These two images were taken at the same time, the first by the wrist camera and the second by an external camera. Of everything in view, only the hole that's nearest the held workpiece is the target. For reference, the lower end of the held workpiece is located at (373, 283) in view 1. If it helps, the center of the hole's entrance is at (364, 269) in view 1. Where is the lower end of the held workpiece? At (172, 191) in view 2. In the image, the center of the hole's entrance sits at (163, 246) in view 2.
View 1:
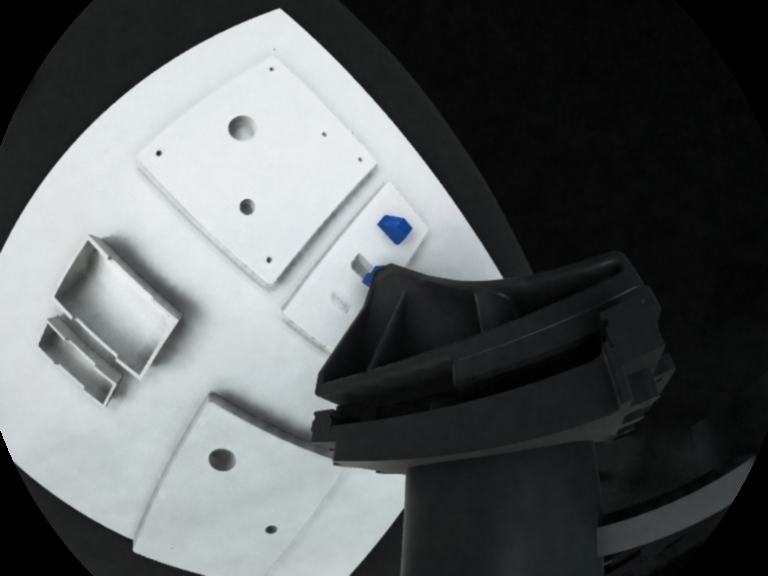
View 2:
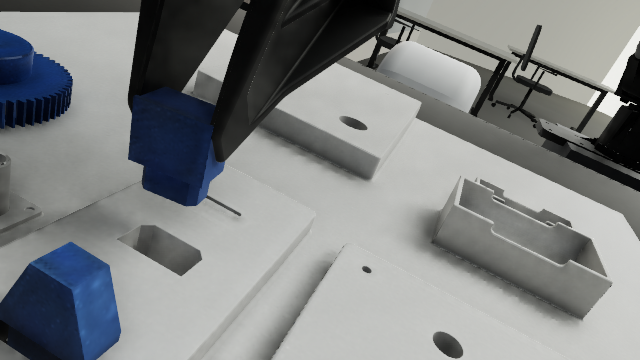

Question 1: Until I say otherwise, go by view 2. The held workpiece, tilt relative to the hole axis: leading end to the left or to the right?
Right
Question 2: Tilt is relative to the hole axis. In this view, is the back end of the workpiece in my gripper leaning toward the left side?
Yes
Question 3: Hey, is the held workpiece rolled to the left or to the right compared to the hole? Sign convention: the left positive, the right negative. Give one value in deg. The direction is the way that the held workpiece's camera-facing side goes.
-5
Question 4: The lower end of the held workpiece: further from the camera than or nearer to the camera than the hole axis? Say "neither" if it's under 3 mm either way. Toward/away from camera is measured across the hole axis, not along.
Further
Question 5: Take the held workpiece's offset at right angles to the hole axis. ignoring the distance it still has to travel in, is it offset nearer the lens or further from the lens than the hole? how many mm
further from the lens, 9.3 mm
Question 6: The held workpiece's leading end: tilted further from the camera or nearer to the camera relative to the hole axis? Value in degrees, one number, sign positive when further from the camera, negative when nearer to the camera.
1
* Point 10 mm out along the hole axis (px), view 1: (373, 268)
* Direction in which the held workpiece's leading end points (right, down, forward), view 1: [-0.63, -0.03, 0.78]
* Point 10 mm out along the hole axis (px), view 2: (170, 216)
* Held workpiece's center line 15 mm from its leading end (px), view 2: (180, 143)
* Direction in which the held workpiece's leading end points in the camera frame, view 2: [-0.28, 0.84, 0.47]
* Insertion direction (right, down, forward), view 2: [-0.34, 0.83, 0.44]
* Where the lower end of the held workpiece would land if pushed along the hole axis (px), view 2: (164, 225)
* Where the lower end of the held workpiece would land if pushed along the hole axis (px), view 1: (364, 283)
